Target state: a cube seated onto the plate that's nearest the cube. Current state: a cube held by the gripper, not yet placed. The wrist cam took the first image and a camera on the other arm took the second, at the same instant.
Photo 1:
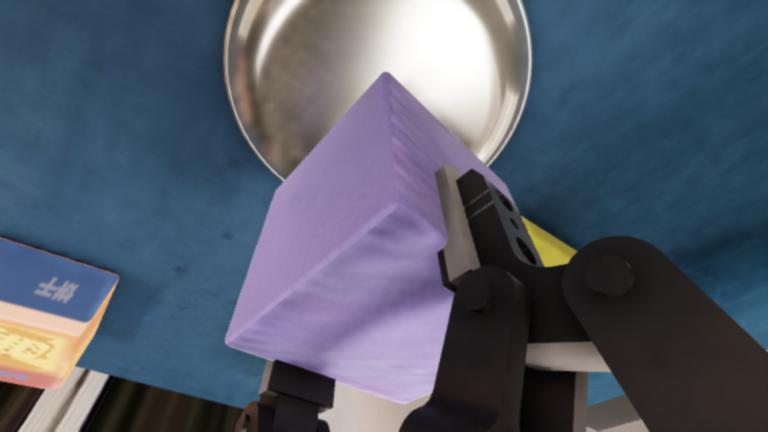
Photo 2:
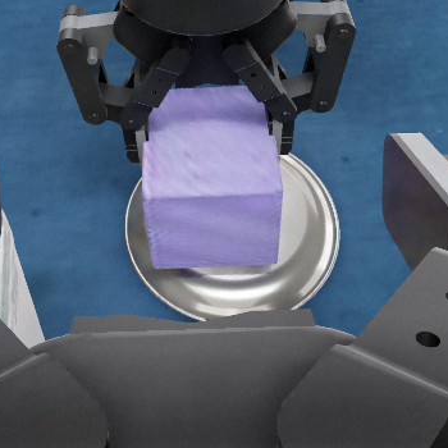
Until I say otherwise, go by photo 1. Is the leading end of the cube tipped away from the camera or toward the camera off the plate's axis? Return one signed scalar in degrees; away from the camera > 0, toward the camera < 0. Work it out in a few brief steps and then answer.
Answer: If it were straight, the cube would be seen about 37° from end-on
It's seen about 37° from end-on
Its tail end leans 37 - 37 = 0°
Answer: 0
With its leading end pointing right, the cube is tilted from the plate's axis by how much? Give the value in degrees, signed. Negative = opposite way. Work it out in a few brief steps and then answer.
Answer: Leading end at (390, 187)
50 mm back along its center line: (397, 280)
If it were straight, that would be at (399, 279)
The difference has a component of 2.0 px left
At about 3.08 px/mm, that's 2.0 / 3.08 = 0.6 mm
Its tail end leans asin(0.6 / 50) = 1° that way, so its leading end points right
Answer: +1
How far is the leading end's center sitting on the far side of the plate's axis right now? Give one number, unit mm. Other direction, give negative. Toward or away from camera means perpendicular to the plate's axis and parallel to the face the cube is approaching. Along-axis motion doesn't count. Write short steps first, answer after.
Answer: Photo 1: leading end at (390, 187), plate at (381, 114)
Photo 2: leading end at (211, 211), plate at (231, 209)
Let g be the gap along the axis, d the offset away from photo 1's camera, and s the offset to the right in photo 1
s ≈ 1.6 mm
In photo 1 it looks 30.4 mm out along the axis: 0.43 g + 0.9 d - 0.01 s = 30.4
In photo 2 it looks -2.2 mm out along the axis: 0.54 g - 0.68 d - 0.49 s = -2.2
Solving: g = 24.9 mm, d = 21.9 mm
Answer: +21.9
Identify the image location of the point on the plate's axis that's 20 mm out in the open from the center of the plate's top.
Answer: (382, 136)
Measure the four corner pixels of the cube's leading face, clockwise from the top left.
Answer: (385, 67), (506, 183), (394, 262), (274, 190)
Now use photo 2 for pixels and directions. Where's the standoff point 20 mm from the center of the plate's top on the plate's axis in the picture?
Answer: (231, 191)
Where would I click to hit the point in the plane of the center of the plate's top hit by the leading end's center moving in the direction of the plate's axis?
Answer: (211, 233)
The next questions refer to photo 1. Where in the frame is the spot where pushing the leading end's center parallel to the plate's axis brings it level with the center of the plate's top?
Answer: (388, 156)
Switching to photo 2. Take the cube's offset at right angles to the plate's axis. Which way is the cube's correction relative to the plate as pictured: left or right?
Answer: Right
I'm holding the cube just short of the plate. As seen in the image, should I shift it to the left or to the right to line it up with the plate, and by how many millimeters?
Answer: To the right, 12.1 mm
